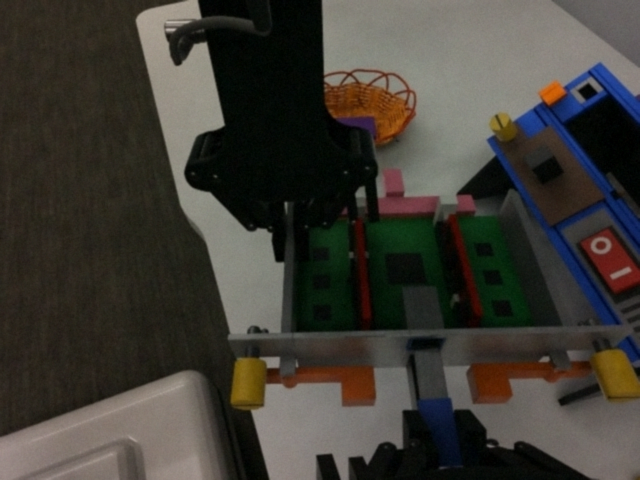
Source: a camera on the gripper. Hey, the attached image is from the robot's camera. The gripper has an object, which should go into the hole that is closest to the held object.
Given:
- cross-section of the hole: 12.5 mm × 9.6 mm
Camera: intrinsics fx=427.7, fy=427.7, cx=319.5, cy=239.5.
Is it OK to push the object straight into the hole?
No. Swing the object's tail end 2 degrees toward the camera, pivoting on its leading end. Twist it 13 degrees clockwise, as seen from its tail end. Then slide it straight in.

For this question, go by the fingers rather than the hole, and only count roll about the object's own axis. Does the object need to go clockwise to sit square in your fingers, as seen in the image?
Yes

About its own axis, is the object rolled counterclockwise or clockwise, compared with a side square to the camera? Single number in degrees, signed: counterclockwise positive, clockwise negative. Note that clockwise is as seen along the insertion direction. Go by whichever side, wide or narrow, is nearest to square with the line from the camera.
0

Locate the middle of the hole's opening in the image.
(425, 344)

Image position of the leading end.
(426, 351)

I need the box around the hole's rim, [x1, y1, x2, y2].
[410, 339, 441, 349]

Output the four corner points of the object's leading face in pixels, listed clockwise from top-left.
(414, 349), (438, 347), (439, 353), (415, 355)

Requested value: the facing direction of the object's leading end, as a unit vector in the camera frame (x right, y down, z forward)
[0.00, -0.81, 0.59]

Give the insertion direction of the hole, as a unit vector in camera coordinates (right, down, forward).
[0.00, -0.78, 0.62]

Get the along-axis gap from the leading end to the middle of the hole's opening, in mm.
3

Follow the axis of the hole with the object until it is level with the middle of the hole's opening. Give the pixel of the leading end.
(425, 344)

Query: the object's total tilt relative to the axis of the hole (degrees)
2
